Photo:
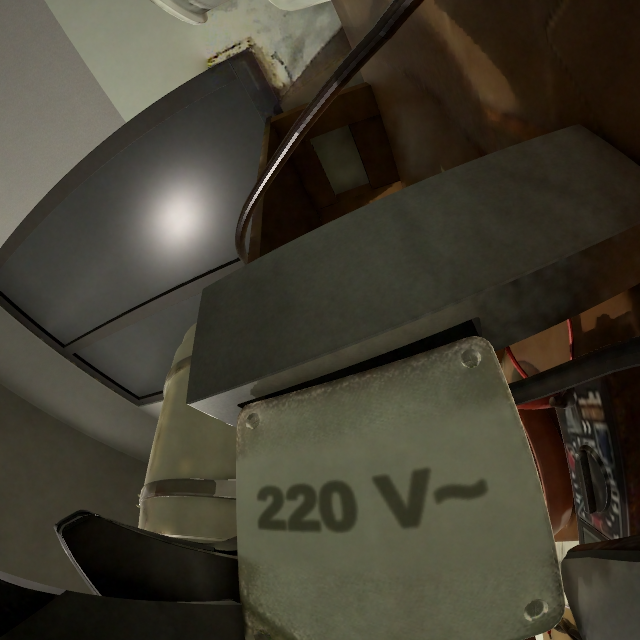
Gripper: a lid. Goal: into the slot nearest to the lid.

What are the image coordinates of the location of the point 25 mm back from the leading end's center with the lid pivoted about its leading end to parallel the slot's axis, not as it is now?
(373, 462)

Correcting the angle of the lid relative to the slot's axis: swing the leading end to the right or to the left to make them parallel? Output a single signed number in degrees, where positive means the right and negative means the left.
-1

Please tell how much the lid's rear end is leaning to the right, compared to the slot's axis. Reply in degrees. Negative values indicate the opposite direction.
-1

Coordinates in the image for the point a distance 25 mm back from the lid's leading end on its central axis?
(371, 463)

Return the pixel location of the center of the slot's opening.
(356, 379)

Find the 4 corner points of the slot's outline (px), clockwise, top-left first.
(235, 404), (479, 315), (483, 345), (265, 420)

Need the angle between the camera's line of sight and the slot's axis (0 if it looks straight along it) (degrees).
62

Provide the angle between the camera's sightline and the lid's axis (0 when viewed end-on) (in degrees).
63

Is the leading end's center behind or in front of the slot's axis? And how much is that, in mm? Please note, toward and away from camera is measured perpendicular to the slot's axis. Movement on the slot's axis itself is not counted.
2.4 mm in front

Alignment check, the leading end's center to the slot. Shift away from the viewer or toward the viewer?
Away

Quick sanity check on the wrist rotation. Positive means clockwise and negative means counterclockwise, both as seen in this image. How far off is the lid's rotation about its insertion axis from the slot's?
3°

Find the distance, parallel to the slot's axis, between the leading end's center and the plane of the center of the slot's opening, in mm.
2.9 mm

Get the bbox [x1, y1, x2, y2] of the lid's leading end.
[240, 330, 480, 419]

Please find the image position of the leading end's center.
(358, 383)

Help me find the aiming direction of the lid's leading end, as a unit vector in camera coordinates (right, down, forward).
[-0.09, -0.78, 0.63]

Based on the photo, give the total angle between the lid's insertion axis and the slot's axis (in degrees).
1
